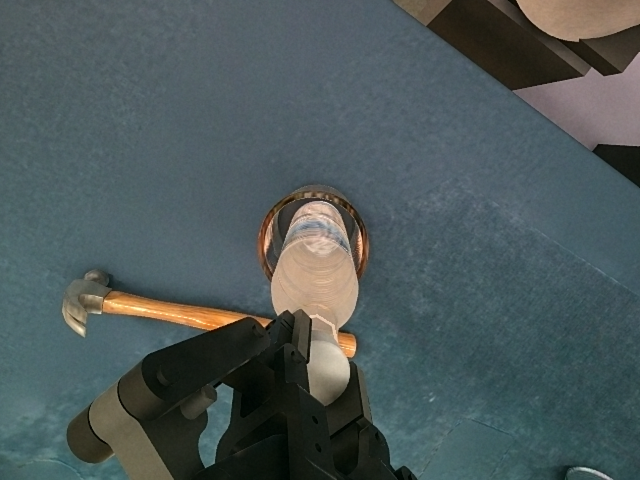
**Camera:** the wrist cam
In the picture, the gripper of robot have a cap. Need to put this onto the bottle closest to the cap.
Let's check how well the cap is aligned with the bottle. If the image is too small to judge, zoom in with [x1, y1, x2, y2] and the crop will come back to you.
[240, 280, 380, 420]
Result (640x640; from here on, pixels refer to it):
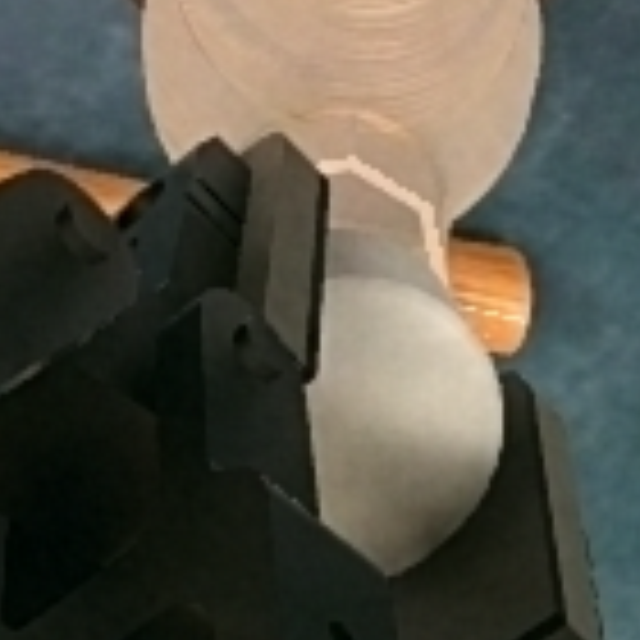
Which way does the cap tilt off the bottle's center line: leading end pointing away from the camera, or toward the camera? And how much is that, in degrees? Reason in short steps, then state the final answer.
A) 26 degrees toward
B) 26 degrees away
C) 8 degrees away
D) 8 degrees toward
Leading end at (321,375)
10 mm back along its center line: (338,419)
If it were straight, that would be at (317,433)
The difference has a component of 13.1 px toward the camera
At about 9.36 px/mm, that's 13.1 / 9.36 = 1.4 mm
Its tail end leans asin(1.4 / 10) = 8° that way, so its leading end points away from the camera
Answer: C
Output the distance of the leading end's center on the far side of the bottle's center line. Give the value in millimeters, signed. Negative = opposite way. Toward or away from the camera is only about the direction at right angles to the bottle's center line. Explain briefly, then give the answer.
Leading end at (321,375), bottle at (330,266)
Gap along the axis ≈ 10.1 mm
Pushed straight on, it lands at (324,323)
Its miss has a component of 57.2 px away from the camera
Scale that way ≈ 8.65 px/mm
Offset = 57.2 / 8.65 = 6.6 mm
Answer: 6.6
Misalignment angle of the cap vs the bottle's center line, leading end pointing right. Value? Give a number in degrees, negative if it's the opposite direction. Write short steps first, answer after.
Leading end at (321,375)
10 mm back along its center line: (338,419)
If it were straight, that would be at (317,433)
The difference has a component of 20.1 px right
At about 10.61 px/mm, that's 20.1 / 10.61 = 1.9 mm
Its tail end leans asin(1.9 / 10) = 11° that way, so its leading end points left
Answer: -11
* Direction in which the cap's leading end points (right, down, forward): [-0.19, -0.13, 0.97]
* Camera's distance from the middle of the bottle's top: 20.2 cm
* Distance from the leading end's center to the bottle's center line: 6.6 mm
